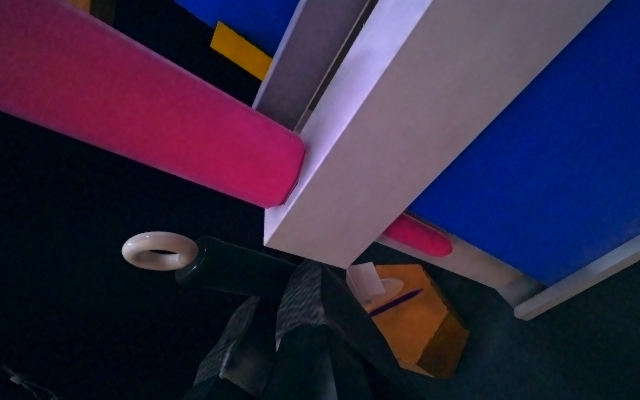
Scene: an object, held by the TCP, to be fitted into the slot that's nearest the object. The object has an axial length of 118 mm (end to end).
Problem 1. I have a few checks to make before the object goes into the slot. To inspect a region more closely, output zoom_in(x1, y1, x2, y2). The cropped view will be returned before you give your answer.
zoom_in(140, 50, 480, 390)
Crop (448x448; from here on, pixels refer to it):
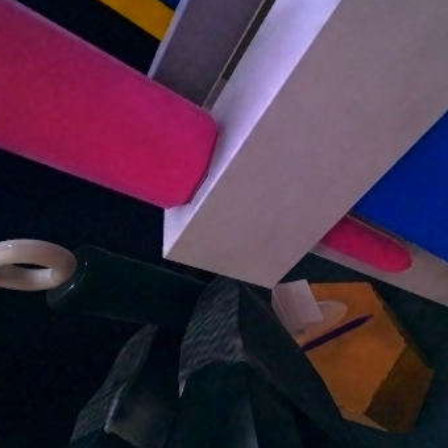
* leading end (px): (316, 334)
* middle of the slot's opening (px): (331, 335)
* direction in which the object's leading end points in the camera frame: [0.58, 0.43, 0.69]
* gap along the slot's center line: 13.8 mm
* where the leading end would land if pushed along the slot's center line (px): (331, 347)
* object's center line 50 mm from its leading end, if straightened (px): (245, 276)

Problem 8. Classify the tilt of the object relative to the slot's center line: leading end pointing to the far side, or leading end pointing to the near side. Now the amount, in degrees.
far side, 14.8°

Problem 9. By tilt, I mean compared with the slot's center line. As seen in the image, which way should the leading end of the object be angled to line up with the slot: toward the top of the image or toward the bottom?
bottom

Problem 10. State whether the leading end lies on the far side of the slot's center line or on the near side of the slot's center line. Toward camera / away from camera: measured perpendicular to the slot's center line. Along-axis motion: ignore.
near side

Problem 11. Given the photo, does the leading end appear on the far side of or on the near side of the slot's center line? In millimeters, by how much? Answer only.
near side, 3.1 mm
